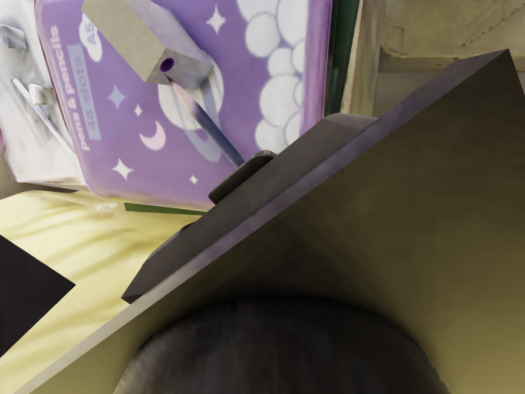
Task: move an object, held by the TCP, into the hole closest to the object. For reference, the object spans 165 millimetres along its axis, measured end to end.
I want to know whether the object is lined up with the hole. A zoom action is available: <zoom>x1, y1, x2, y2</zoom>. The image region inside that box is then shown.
<zoom>110, 30, 210, 130</zoom>
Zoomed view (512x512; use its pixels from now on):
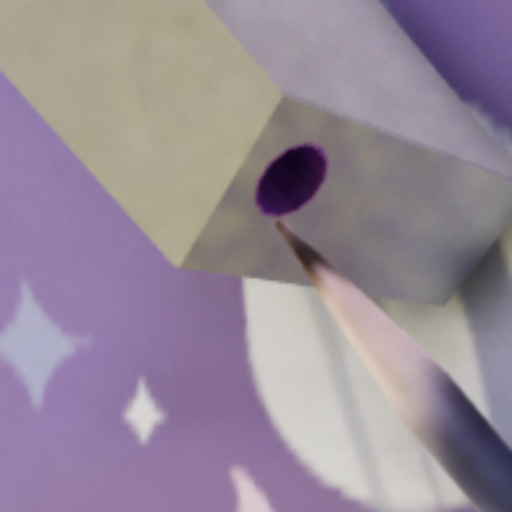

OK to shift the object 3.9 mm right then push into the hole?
Not yet. Swing the object's rear end 3° to the near side, pivoting on its leading end. Then make that move, and slide it straight in.

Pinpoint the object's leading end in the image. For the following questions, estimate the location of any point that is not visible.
(279, 223)

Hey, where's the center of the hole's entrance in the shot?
(292, 181)

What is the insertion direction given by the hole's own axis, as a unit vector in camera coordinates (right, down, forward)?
[-0.65, -0.75, -0.11]

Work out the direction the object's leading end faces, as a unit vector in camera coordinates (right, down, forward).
[-0.64, -0.75, -0.16]

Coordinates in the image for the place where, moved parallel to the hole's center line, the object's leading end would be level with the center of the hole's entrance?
(266, 208)
